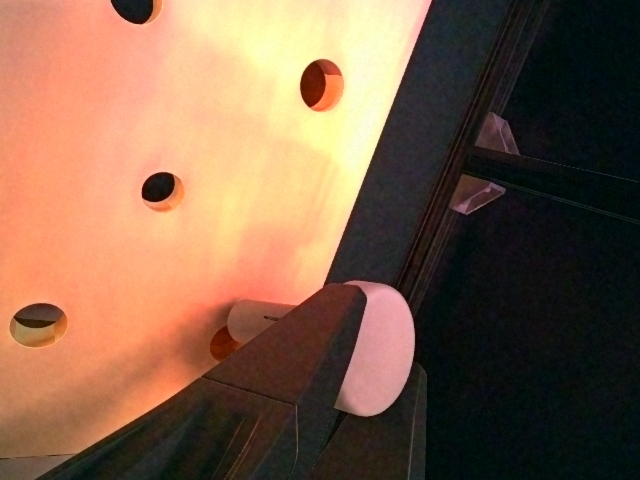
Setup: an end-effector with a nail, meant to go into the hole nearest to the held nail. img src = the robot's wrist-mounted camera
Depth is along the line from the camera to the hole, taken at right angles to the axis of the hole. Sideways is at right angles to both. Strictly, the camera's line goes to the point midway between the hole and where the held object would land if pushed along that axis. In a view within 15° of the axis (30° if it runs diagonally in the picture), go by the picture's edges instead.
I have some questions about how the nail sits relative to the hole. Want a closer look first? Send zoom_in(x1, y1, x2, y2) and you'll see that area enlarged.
zoom_in(120, 160, 340, 380)
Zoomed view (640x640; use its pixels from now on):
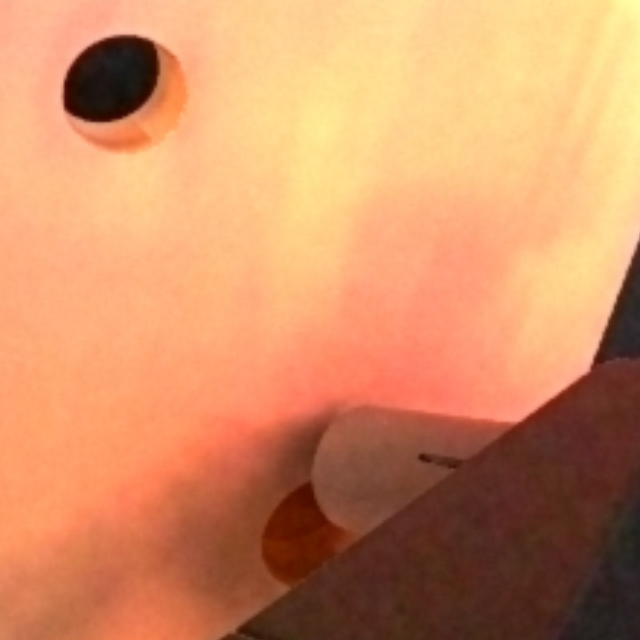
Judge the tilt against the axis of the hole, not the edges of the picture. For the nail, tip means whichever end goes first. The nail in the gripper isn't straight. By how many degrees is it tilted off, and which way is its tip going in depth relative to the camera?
5°, tip away from the camera
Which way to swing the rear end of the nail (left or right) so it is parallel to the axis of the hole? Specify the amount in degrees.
left, 23°
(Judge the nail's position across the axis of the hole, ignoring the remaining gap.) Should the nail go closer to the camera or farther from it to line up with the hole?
Farther
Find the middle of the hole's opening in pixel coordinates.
x=325, y=532
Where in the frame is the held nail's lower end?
x=361, y=466
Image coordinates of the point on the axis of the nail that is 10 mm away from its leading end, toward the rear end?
x=419, y=479
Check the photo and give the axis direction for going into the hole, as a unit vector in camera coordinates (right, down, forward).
[-0.50, -0.33, 0.80]
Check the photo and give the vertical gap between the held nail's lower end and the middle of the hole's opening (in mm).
11.1 mm
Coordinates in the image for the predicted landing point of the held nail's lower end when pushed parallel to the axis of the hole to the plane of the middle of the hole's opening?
x=327, y=423
